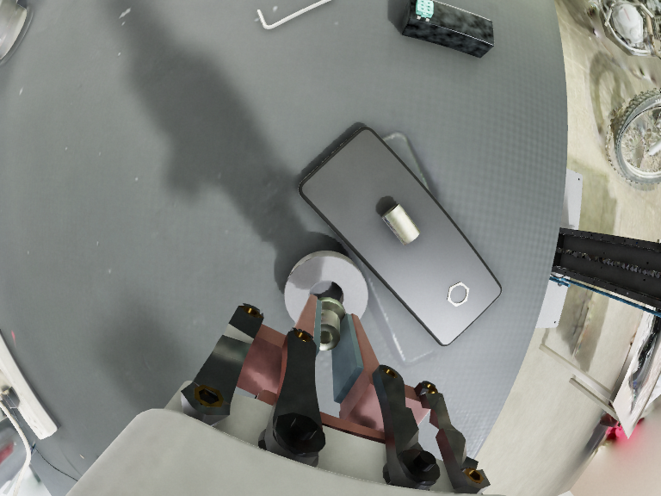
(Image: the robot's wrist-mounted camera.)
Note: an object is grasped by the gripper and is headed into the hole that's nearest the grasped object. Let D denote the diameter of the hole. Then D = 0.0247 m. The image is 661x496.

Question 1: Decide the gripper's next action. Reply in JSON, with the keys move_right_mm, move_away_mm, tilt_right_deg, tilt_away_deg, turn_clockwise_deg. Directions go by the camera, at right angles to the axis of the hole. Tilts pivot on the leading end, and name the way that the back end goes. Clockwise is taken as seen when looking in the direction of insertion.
{"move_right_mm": 0.2, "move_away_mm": -1.5, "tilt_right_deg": 3, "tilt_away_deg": -3, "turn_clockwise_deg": 0}
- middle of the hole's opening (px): (326, 297)
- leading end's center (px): (326, 315)
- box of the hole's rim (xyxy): [308, 280, 343, 314]
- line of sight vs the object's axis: 25°
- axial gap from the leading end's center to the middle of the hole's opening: 31.2 mm
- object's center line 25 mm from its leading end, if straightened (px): (326, 333)
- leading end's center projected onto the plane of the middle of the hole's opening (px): (325, 299)
